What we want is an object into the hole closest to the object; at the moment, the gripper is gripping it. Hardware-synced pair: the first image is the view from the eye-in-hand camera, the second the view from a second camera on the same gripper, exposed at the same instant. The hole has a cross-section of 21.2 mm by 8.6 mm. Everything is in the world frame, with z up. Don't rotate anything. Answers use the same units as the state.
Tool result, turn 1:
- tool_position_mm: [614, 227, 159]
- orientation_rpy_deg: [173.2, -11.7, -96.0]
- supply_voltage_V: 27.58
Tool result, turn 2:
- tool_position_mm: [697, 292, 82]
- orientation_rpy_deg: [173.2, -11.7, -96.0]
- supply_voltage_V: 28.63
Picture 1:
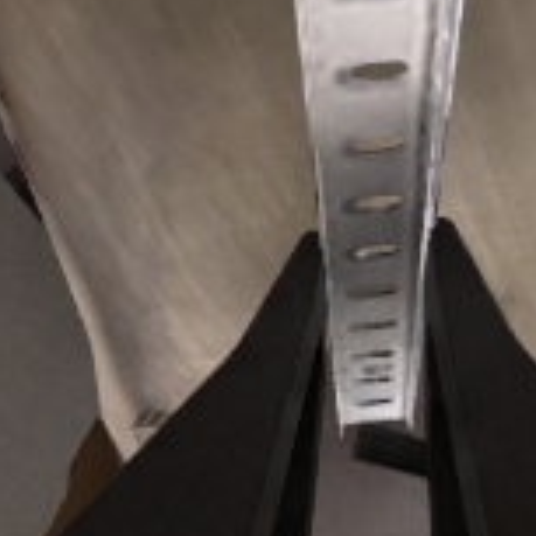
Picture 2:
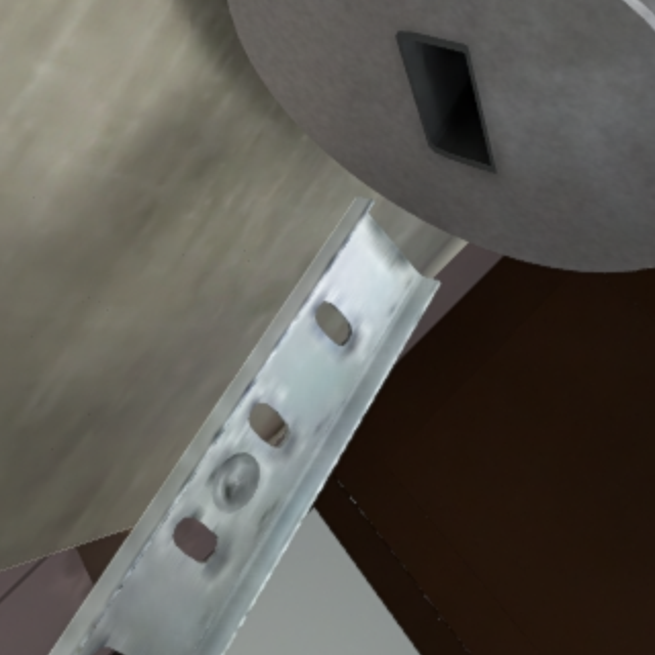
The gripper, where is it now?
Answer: [697, 292, 82]

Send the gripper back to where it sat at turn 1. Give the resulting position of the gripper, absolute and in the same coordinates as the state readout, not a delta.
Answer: [614, 227, 159]
